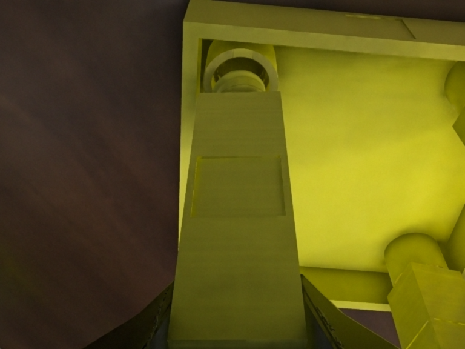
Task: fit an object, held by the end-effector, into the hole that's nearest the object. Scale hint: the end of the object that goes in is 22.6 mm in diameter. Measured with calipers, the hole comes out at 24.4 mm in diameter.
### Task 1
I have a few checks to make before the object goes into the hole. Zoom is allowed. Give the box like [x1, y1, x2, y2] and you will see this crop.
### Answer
[120, 0, 360, 240]
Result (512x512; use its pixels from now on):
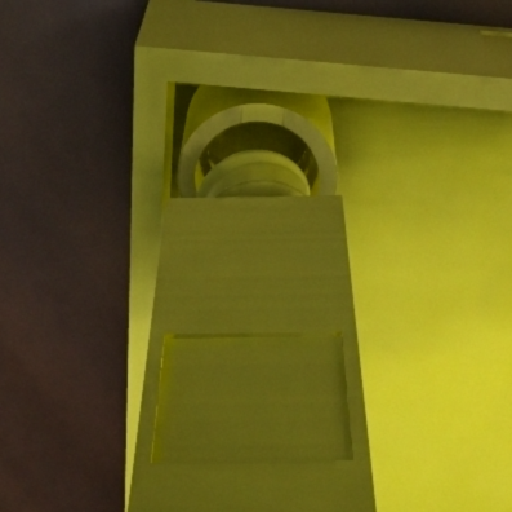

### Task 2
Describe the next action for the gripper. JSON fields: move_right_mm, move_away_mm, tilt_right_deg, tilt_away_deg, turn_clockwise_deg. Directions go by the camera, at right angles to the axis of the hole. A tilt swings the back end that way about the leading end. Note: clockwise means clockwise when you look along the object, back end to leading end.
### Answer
{"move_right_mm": -0.1, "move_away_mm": -0.4, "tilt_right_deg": -1, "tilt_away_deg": -5, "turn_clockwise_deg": 0}

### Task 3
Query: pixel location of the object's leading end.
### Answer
[257, 193]

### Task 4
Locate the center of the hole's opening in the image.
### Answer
[257, 180]

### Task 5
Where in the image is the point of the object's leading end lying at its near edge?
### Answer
[258, 145]

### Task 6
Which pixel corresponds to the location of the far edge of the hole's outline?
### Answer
[255, 235]

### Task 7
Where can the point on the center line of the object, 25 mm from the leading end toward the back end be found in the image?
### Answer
[256, 267]

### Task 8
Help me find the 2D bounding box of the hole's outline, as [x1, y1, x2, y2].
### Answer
[195, 121, 319, 235]

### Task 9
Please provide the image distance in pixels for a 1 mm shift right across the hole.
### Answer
5.0

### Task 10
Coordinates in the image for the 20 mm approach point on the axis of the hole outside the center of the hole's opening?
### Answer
[255, 228]

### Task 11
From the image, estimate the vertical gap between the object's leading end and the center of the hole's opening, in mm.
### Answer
4.7

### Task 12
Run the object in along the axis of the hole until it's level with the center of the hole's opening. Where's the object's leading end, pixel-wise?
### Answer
[257, 182]
